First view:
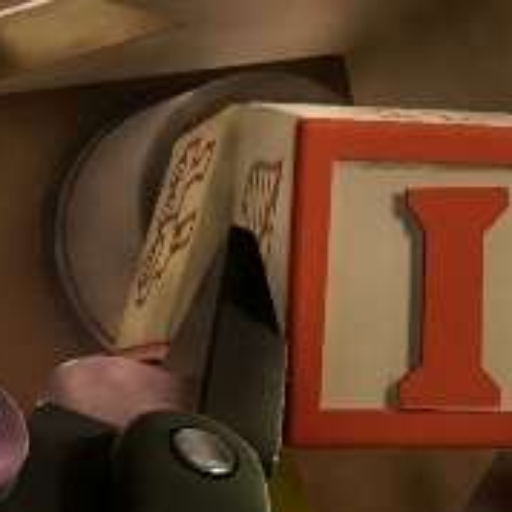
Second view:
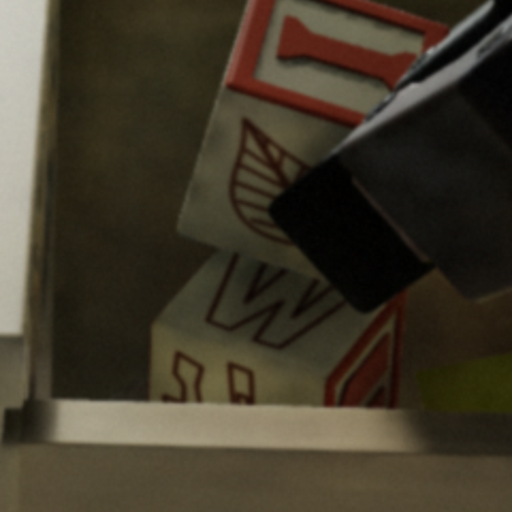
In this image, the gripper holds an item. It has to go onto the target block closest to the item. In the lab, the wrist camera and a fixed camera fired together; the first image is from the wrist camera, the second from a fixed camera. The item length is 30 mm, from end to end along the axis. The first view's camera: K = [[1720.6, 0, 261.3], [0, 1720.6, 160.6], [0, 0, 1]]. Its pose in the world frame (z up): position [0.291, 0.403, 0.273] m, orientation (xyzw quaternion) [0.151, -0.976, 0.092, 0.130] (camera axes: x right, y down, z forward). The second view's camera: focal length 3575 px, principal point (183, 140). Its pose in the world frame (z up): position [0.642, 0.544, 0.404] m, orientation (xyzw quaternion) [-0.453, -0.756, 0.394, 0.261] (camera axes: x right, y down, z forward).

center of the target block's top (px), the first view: (318, 259)
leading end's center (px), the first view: (368, 247)
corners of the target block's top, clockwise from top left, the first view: (235, 96), (464, 178), (401, 421), (161, 345)
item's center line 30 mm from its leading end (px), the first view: (449, 289)
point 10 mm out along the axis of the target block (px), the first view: (346, 251)
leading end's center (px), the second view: (288, 203)
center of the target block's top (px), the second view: (281, 298)
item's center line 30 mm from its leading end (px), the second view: (341, 55)
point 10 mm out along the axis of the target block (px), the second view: (284, 245)
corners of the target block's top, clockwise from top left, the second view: (235, 221), (411, 277), (329, 380), (147, 320)
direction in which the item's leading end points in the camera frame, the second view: [-0.23, 0.73, 0.65]
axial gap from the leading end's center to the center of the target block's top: 17.9 mm
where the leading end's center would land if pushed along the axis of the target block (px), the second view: (282, 299)
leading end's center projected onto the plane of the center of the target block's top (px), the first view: (316, 261)

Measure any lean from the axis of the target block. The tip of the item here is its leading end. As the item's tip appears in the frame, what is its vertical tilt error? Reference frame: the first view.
Tip tilted up

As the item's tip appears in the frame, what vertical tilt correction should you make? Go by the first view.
Tip tilted down

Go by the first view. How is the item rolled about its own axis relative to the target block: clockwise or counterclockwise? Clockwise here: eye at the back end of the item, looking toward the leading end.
counterclockwise

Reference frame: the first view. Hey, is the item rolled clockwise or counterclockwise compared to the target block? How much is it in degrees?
counterclockwise, 16°

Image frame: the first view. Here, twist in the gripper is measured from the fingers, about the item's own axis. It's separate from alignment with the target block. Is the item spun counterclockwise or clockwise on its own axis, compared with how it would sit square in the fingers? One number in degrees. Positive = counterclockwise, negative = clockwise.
21

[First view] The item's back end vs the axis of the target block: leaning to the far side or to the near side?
near side

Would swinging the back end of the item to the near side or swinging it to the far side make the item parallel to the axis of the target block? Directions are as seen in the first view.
far side

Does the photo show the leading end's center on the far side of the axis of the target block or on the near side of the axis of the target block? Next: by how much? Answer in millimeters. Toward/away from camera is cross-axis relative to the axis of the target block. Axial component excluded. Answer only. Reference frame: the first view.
near side, 0.3 mm

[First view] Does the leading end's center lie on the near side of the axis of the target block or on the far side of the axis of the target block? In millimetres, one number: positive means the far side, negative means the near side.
-0.3

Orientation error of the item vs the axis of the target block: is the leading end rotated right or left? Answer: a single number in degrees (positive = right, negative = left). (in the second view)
-12
